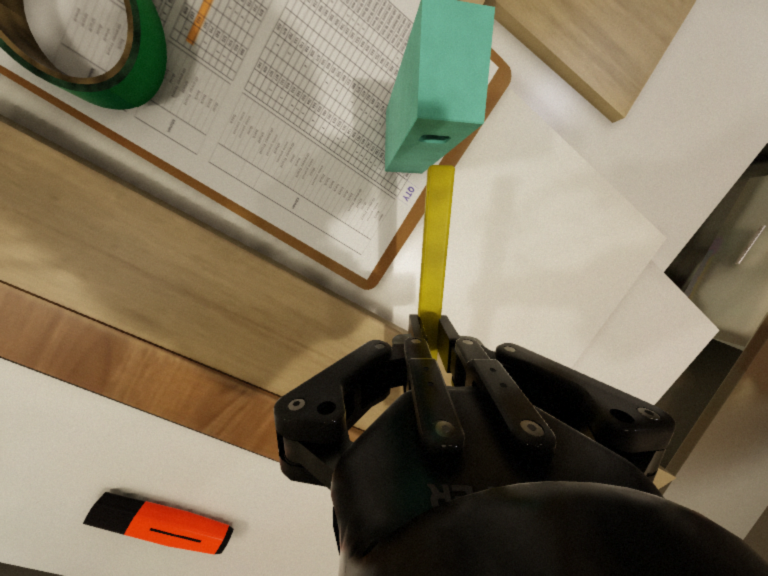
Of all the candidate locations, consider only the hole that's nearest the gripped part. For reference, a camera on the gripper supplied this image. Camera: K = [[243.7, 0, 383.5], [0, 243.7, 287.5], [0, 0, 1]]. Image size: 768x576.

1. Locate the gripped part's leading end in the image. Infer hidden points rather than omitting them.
(441, 165)
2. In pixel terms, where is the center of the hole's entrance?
(434, 139)
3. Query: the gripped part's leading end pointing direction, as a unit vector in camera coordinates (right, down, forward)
[0.02, -0.96, -0.27]
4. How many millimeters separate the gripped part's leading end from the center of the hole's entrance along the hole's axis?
13.4 mm
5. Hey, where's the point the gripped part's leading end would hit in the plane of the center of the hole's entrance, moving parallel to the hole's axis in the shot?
(442, 140)
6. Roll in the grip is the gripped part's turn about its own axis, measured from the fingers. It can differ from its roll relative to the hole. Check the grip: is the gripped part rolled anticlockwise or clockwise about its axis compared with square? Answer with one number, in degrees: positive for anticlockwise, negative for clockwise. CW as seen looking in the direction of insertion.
1
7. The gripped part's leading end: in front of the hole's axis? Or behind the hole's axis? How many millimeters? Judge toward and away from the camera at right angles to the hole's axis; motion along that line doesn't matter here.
1.8 mm behind
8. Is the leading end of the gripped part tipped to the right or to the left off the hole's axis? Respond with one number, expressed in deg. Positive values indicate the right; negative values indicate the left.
1
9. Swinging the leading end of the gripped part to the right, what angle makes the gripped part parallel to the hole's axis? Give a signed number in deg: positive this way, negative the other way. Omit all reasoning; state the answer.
-1
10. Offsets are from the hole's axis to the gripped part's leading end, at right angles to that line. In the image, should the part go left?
Yes
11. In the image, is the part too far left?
No
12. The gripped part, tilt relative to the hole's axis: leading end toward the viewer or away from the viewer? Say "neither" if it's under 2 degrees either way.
toward
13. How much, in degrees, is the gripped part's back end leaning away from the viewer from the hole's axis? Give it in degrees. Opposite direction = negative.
3
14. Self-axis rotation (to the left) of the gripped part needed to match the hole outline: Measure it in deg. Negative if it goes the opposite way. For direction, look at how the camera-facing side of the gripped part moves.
-10
